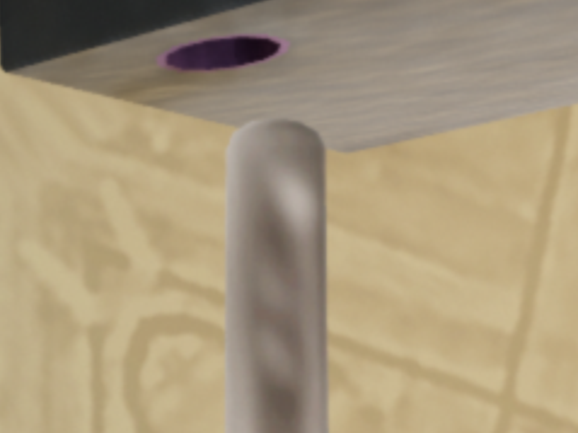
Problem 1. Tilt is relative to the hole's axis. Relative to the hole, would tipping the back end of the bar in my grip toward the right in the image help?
Yes

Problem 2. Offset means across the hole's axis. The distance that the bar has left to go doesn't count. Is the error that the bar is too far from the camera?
Yes

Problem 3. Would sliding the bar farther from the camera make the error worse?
Yes

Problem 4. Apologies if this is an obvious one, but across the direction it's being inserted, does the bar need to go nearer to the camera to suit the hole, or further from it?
nearer

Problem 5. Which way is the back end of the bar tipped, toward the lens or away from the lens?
Away from the lens

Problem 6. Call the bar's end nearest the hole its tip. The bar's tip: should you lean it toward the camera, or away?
away

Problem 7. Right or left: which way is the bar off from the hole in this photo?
It's off to the right.

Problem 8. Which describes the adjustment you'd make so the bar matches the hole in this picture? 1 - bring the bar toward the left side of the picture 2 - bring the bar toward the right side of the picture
1
